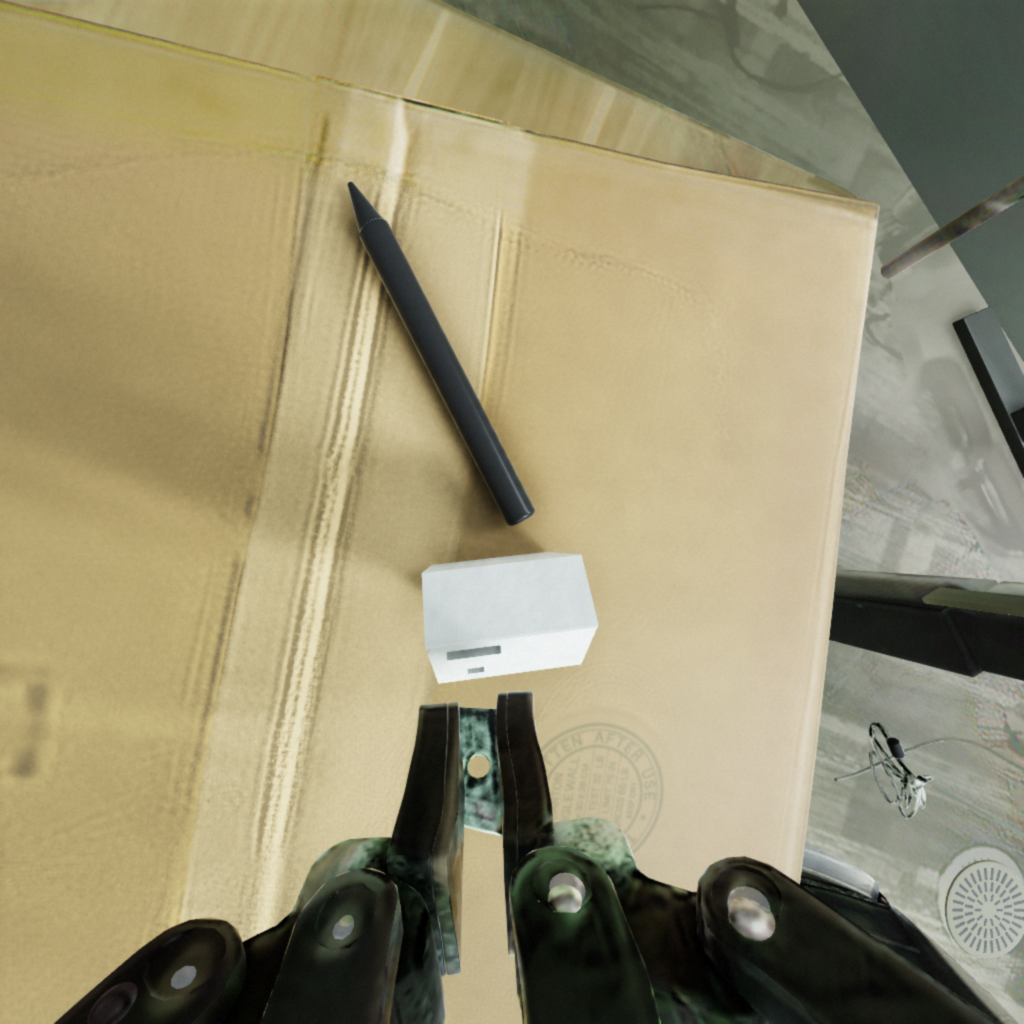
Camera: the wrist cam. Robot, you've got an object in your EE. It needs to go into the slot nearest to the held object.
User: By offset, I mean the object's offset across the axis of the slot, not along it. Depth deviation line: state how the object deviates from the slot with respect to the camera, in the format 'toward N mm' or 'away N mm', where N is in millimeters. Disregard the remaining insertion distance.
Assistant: away 1.8 mm

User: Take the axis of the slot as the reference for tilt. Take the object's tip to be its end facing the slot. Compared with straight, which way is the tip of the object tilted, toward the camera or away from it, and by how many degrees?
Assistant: Away from the camera, 5°

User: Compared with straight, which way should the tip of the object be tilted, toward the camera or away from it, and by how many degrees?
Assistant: Toward the camera, 5°

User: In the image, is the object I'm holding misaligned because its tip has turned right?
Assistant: Yes
